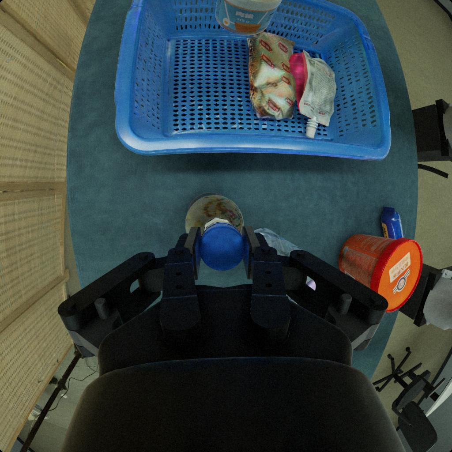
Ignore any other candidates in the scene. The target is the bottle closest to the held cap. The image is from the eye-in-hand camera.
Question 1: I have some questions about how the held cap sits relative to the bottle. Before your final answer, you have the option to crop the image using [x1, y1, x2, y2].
[170, 180, 270, 280]
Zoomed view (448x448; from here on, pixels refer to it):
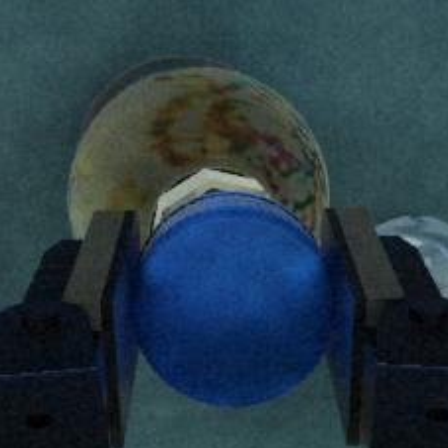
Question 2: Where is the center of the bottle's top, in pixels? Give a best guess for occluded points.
(222, 251)
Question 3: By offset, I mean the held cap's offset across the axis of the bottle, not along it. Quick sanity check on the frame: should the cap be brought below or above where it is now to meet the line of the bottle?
Above
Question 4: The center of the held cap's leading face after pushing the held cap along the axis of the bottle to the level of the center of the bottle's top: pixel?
(222, 267)
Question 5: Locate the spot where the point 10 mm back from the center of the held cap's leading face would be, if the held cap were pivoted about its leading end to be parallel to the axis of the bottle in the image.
(238, 302)
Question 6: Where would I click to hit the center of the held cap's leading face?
(231, 286)
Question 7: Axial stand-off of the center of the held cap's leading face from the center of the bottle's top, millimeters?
Unclear when looking along the axis: about 6 to 24 mm. A side view would settle it.
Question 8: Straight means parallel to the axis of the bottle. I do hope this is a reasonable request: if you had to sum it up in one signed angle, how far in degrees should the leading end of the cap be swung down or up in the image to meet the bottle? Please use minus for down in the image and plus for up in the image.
+3°
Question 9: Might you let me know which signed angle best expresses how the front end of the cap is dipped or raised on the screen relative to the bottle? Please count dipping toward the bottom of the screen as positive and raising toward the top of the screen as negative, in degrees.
+3°
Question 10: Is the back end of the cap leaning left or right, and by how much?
Left, 5°
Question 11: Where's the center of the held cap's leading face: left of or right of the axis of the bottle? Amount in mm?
0.0 mm
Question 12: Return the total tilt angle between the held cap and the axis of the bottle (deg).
5
